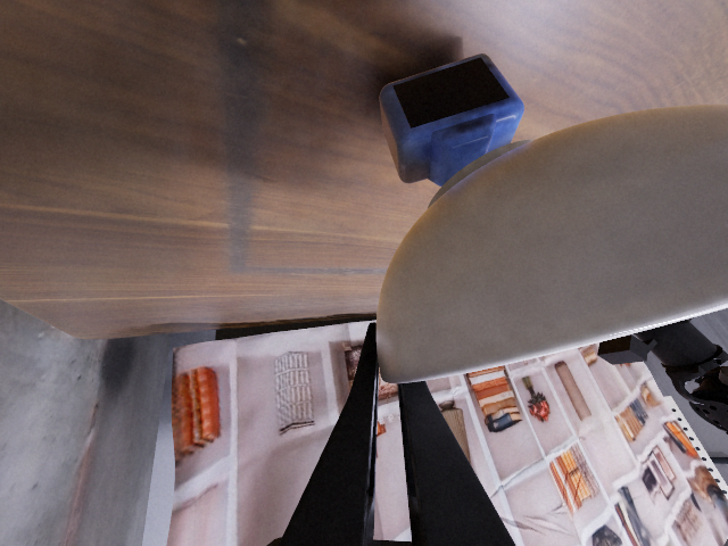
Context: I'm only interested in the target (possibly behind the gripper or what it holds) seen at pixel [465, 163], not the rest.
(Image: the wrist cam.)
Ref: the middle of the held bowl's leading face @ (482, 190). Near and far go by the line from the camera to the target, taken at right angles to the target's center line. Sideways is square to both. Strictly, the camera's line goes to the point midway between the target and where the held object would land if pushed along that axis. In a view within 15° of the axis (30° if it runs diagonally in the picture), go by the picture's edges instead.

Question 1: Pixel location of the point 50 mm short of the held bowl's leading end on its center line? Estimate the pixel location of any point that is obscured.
(539, 287)
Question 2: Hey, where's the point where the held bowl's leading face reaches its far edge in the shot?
(491, 209)
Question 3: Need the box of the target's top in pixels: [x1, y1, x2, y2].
[441, 131, 494, 188]
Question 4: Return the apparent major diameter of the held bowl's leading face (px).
139 px
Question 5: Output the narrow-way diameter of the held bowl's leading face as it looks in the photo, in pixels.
51 px
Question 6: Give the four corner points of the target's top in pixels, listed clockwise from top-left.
(448, 146), (494, 131), (479, 177), (441, 188)
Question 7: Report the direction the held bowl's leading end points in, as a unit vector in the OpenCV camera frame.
[-0.30, -0.89, 0.33]
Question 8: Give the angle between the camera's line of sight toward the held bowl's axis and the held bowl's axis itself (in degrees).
65°
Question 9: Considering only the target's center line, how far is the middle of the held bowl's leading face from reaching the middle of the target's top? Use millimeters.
22.9 mm
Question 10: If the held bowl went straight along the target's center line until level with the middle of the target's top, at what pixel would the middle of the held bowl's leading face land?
(464, 157)
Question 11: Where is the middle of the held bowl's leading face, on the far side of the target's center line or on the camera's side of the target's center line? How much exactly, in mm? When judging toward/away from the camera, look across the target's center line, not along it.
camera's side, 5.0 mm
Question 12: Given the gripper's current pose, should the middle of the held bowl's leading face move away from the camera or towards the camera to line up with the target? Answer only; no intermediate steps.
away
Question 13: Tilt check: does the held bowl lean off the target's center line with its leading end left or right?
left
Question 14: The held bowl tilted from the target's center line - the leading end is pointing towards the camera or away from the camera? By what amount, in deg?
towards, 7°
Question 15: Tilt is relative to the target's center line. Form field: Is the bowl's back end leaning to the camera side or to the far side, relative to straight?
The back end leans 7° to the far side.
